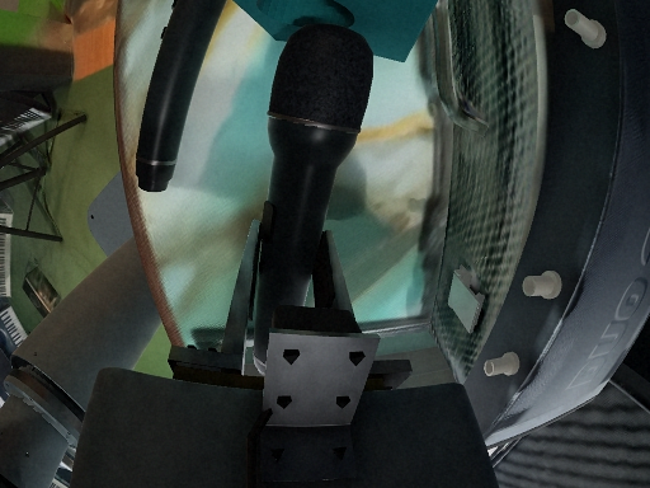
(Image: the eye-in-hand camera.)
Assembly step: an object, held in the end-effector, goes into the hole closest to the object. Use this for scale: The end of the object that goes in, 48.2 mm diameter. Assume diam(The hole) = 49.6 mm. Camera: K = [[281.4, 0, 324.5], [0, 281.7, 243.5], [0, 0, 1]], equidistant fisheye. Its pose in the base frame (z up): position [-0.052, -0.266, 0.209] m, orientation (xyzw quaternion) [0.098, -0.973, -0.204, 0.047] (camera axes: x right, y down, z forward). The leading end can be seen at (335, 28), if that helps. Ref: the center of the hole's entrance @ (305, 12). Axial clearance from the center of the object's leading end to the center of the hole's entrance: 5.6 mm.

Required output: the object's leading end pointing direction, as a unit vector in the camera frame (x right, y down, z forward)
[0.21, -0.86, -0.47]

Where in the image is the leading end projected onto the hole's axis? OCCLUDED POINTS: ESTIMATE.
(303, 21)

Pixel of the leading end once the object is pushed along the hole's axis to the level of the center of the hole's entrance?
(338, 19)

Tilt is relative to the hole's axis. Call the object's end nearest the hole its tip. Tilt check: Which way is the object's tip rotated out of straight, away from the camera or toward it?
The tip is rotated 5.2° toward the camera.

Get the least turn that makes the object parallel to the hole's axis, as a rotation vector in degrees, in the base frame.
[5, 0, 0]

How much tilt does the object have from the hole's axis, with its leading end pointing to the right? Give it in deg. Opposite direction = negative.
-0.3

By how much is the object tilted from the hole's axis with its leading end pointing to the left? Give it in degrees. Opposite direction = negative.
0.3

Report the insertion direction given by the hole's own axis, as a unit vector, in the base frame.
[0.00, -1.00, 0.00]

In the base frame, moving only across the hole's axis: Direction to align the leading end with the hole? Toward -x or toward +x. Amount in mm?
16.6 mm +x

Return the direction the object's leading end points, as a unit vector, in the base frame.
[0.00, -1.00, 0.09]

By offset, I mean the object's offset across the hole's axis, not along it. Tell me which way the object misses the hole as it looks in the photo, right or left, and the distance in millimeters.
Right, 16.6 millimeters
